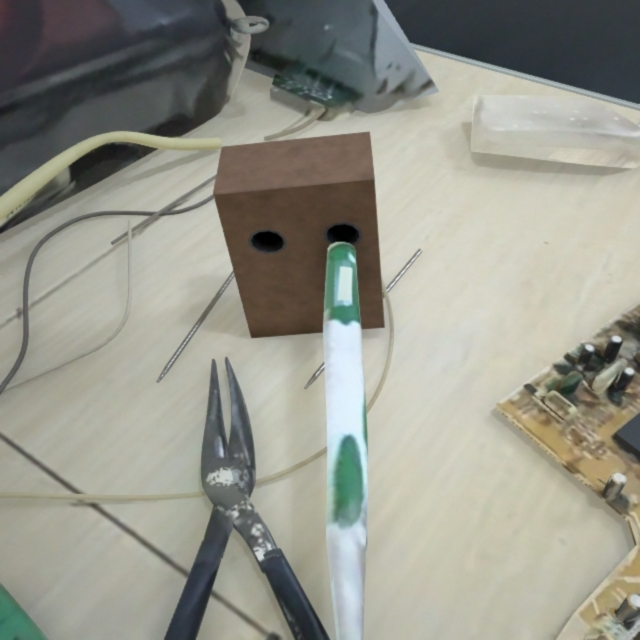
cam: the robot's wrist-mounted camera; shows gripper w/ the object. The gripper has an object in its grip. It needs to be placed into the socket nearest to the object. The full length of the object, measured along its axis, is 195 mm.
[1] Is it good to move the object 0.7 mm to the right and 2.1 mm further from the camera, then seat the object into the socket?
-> Not yet. That move goes the wrong way. Swing the object's back end 7 degrees nearer to the camera, pivoting on its leading end. Move the object 0.7 mm to the right and 2.1 mm nearer to the camera. Then guide it straight in.
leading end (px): [341, 249]
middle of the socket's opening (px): [342, 235]
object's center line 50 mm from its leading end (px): [343, 352]
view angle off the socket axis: 38 degrees
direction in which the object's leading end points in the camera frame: [0.00, -0.78, 0.62]
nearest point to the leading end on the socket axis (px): [343, 245]
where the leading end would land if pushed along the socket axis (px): [341, 239]
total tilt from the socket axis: 7 degrees
